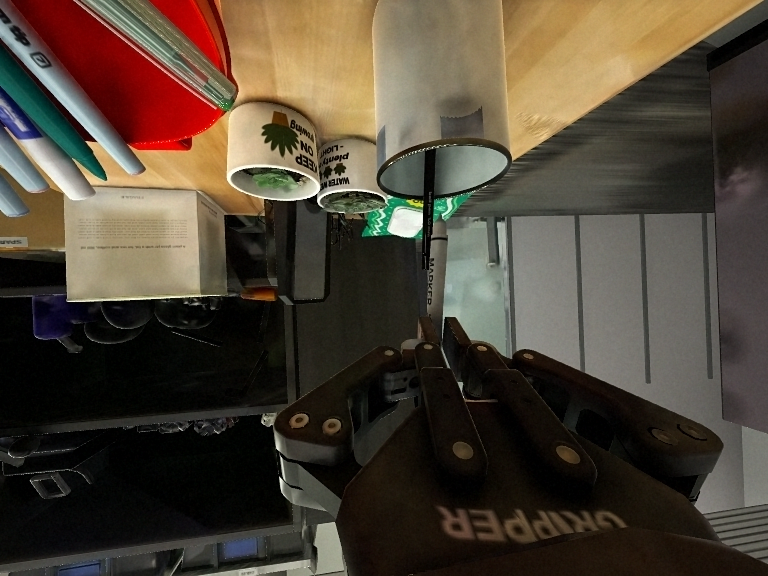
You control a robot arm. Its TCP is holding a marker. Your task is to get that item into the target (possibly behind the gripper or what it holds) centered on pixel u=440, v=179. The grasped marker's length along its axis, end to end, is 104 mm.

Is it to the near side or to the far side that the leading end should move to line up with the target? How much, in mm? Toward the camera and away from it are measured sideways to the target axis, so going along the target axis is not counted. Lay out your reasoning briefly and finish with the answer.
Leading end at [440, 212], target at [440, 179]
Gap along the axis ≈ 14.5 mm
Pushed straight in, it lands at [439, 189]
Its miss has a component of 10.7 px to the far side
Scale that way ≈ 0.63 px/mm
Offset = 10.7 / 0.63 = 17.0 mm
Answer: 17.0 mm to the near side

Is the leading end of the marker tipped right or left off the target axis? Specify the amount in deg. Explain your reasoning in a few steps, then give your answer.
Leading end at [440, 212]
50 mm back along its center line: [436, 290]
If it were straight, that would be at [444, 290]
The difference has a component of 7.3 px left
At about 1.61 px/mm, that's 7.3 / 1.61 = 4.5 mm
Its tail end leans asin(4.5 / 50) = 5° that way, so its leading end points right
Answer: 5° right

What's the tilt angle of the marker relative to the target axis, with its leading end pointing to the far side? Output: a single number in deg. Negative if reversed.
2

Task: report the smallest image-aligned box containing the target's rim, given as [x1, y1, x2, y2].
[381, 145, 507, 200]

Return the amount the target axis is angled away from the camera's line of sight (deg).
68
